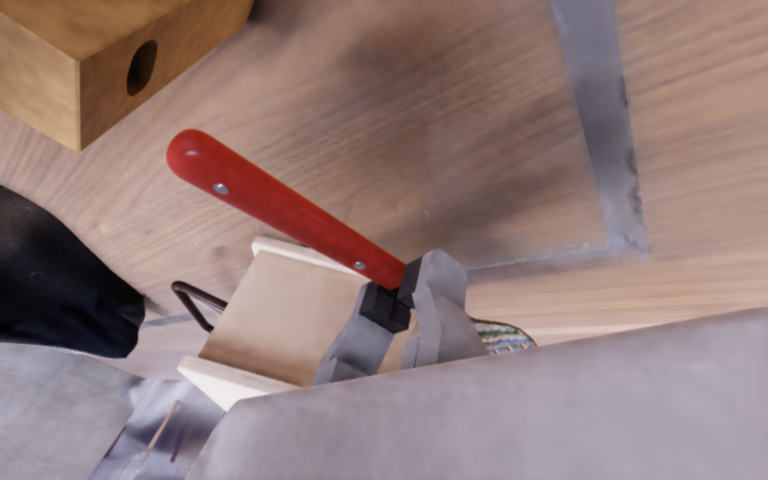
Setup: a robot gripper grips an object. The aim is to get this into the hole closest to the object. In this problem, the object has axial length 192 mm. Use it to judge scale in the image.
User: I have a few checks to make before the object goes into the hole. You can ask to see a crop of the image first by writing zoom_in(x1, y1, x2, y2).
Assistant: zoom_in(0, 0, 440, 440)
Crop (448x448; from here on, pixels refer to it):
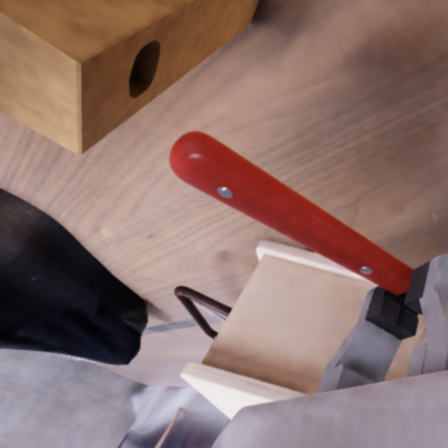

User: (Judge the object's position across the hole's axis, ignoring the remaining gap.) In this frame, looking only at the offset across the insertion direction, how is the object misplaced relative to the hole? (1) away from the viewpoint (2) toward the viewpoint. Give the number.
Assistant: 2

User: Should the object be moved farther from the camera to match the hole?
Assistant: Yes

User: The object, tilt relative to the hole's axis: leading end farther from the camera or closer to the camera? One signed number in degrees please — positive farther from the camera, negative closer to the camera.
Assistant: -3.8

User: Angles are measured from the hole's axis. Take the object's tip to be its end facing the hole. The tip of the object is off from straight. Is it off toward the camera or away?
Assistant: toward

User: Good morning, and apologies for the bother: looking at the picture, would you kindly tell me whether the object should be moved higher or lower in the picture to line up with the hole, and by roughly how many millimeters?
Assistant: Higher, by 12.5 mm
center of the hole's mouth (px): (144, 70)
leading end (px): (174, 145)
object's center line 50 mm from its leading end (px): (328, 240)
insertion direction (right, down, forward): [-0.77, -0.52, -0.36]
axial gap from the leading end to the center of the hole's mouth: 16.7 mm
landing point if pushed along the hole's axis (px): (107, 103)
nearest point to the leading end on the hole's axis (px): (204, 111)
